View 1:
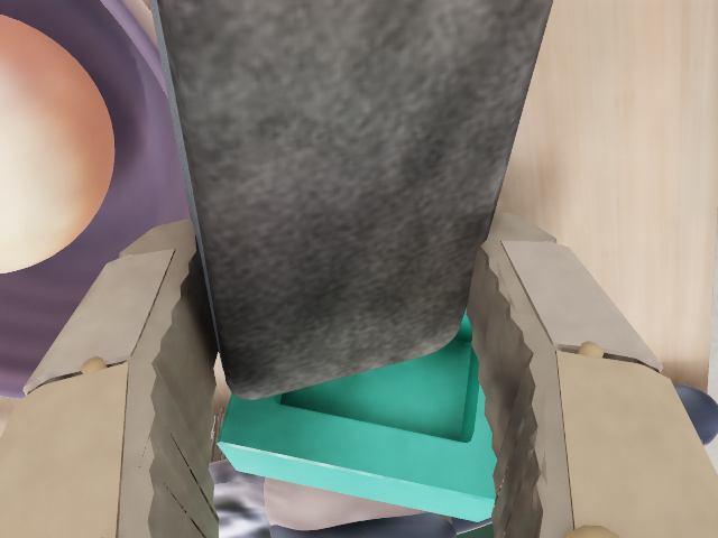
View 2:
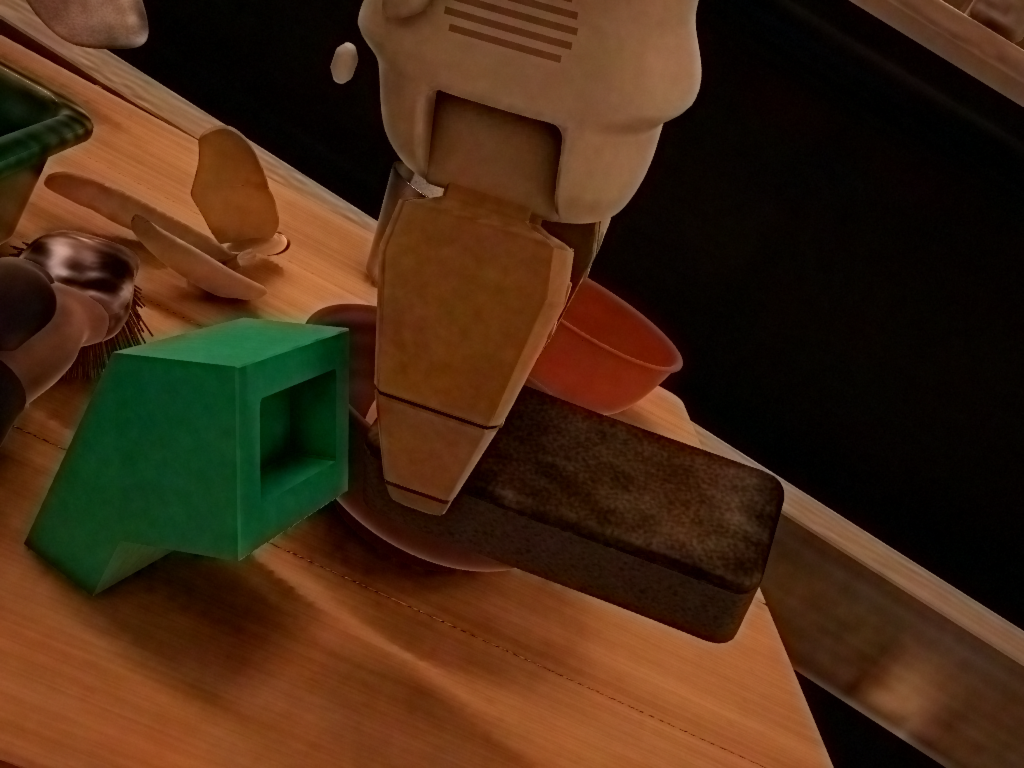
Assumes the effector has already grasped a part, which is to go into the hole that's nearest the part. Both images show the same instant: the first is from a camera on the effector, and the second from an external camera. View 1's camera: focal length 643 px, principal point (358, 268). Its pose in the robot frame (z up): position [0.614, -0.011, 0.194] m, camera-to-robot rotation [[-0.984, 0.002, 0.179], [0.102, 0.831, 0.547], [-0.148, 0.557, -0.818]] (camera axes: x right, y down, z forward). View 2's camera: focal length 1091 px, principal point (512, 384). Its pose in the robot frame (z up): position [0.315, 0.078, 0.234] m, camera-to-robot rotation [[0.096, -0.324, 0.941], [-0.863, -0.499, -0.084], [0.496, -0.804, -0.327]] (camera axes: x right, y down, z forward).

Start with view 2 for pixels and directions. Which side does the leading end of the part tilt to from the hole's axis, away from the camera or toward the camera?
Toward
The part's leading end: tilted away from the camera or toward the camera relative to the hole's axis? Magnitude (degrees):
Toward, 7°
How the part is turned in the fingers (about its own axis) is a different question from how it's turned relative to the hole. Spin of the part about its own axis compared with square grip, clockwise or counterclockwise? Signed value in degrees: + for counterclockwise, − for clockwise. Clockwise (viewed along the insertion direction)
17
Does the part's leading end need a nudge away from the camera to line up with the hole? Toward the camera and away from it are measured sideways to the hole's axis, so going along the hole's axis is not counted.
No
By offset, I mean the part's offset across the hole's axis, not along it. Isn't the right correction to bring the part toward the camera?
Yes
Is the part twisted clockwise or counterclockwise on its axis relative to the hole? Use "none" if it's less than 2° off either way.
Counterclockwise
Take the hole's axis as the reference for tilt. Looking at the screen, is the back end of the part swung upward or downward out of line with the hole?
downward
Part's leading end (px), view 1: (326, 321)
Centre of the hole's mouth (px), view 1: (383, 359)
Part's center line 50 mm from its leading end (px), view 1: (331, 142)
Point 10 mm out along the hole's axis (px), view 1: (386, 347)
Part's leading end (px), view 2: (389, 424)
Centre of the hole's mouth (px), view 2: (300, 432)
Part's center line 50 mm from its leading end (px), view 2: (529, 477)
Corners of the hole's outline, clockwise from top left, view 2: (259, 399), (336, 368), (336, 461), (260, 504)
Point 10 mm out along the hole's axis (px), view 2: (328, 436)
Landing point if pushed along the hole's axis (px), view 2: (322, 415)
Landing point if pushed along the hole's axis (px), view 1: (325, 356)
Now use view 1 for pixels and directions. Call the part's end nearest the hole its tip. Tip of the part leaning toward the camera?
Yes
